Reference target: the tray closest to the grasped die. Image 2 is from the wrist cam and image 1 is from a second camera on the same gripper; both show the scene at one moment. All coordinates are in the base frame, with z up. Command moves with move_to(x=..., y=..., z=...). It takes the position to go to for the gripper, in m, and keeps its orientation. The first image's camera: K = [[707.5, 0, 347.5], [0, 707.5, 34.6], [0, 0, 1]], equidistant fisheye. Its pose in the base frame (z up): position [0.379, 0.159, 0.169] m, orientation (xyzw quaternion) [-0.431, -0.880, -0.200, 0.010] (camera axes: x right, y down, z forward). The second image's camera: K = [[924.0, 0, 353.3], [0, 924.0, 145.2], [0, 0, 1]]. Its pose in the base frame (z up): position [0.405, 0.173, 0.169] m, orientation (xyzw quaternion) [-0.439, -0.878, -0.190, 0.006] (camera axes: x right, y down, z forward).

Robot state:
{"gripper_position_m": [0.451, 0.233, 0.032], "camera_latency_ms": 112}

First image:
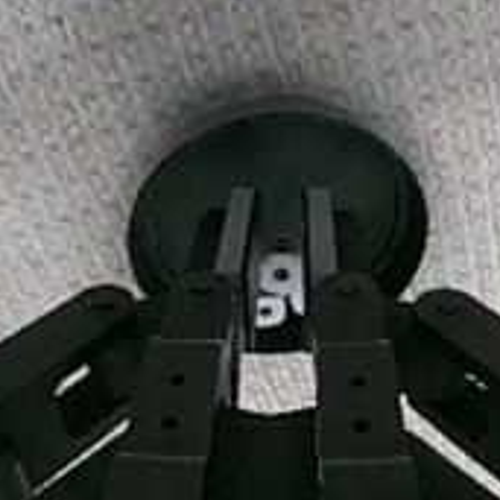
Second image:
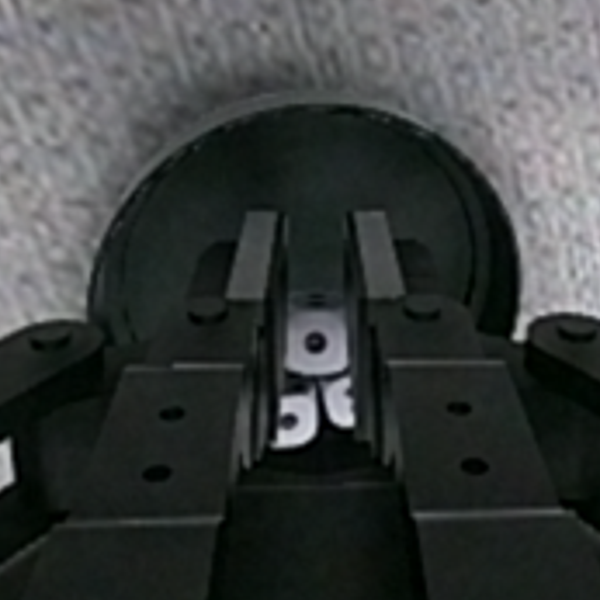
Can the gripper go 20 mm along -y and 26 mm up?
move_to(x=0.451, y=0.213, z=0.058)
